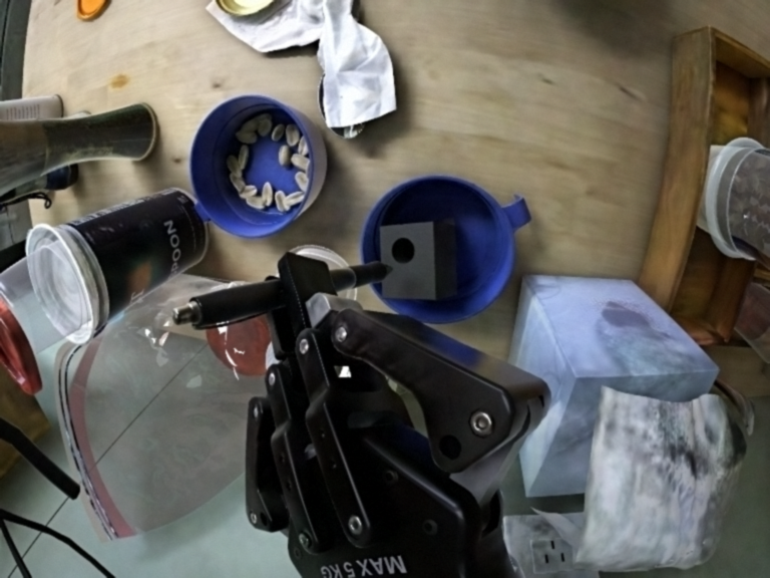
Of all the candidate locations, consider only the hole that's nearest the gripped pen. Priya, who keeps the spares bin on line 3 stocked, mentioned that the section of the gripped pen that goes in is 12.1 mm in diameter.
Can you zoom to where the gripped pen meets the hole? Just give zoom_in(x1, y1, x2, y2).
zoom_in(310, 230, 420, 340)
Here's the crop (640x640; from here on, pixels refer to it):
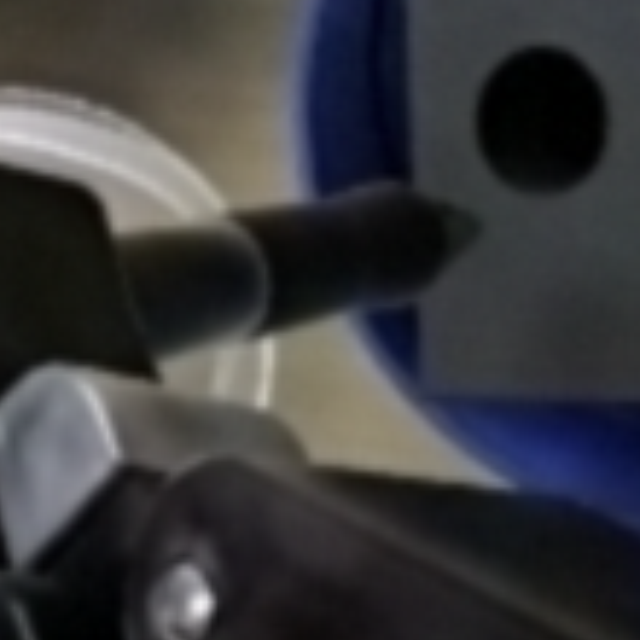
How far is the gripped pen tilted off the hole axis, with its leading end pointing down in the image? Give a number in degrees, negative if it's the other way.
-3
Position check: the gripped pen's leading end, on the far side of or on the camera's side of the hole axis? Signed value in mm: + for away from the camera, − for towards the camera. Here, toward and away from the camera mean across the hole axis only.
-1.6
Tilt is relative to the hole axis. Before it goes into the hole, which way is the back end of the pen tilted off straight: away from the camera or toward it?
The back end is tilted 3° toward the camera.
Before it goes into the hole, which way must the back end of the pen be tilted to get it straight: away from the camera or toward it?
The back end must be tilted 3° away from the camera.
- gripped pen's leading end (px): (471, 226)
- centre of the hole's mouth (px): (540, 121)
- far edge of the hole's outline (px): (475, 125)
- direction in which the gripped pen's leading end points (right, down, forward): [0.49, -0.15, 0.86]
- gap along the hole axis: 18.2 mm
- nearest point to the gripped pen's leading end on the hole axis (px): (454, 121)
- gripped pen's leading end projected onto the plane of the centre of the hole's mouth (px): (556, 219)
